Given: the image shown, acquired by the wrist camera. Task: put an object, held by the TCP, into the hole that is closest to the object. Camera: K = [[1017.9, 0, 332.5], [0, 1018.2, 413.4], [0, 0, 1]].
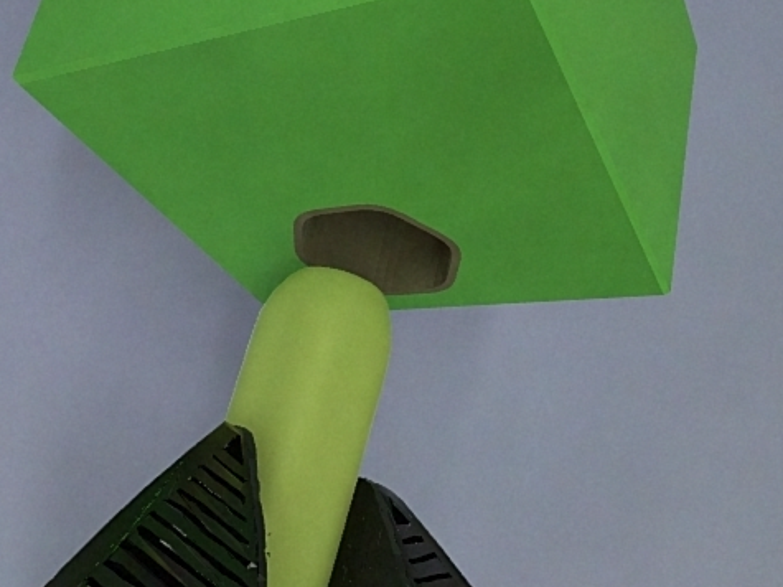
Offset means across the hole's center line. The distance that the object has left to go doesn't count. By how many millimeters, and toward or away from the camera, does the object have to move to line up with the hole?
2.1 mm toward the camera.

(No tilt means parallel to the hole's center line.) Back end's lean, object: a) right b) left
b

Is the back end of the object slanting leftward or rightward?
It slants leftward.

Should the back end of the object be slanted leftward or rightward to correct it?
It should be slanted rightward.

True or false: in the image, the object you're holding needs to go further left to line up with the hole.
False

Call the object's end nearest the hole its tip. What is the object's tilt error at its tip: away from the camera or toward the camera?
The tip is off by 6° toward the camera.

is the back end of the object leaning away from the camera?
yes

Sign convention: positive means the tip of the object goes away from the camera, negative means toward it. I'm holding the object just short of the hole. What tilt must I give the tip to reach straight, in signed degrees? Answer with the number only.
6
